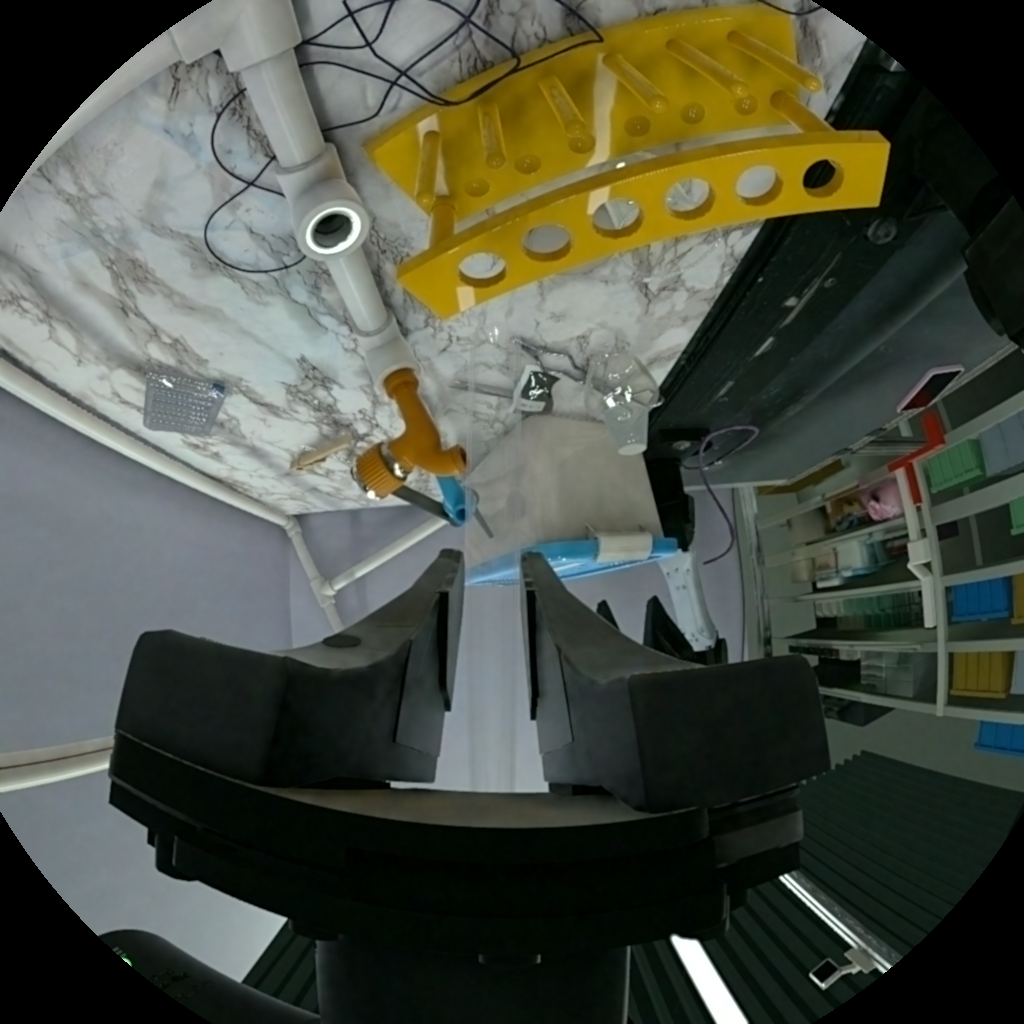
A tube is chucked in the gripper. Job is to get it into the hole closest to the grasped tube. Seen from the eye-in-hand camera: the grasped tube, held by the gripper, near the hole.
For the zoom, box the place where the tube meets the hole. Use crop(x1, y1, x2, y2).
crop(320, 120, 680, 480)
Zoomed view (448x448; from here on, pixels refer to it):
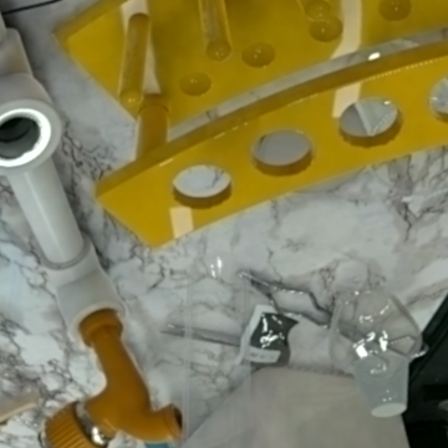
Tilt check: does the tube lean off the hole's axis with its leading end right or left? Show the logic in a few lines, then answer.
Leading end at (219,254)
50 mm back along its center line: (216,407)
If it were straight, that would be at (232,395)
The difference has a component of 17.3 px left
At about 3.53 px/mm, that's 17.3 / 3.53 = 4.9 mm
Its tail end leans asin(4.9 / 50) = 6° that way, so its leading end points right
Final answer: right
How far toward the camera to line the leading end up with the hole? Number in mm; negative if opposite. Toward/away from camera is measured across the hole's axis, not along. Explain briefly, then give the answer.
Leading end at (219,254), hole at (202,188)
Gap along the axis ≈ 36.1 mm
Pushed straight in, it lands at (212,181)
Its miss has a component of 6.4 px toward the camera
Scale that way ≈ 1.95 px/mm
Offset = 6.4 / 1.95 = 3.3 mm
Final answer: -3.3
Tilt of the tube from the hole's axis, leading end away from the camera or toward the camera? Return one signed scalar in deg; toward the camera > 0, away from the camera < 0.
12
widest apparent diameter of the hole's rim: 61 px
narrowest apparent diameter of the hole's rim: 42 px
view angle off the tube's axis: 62 degrees
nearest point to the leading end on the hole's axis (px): (208,262)
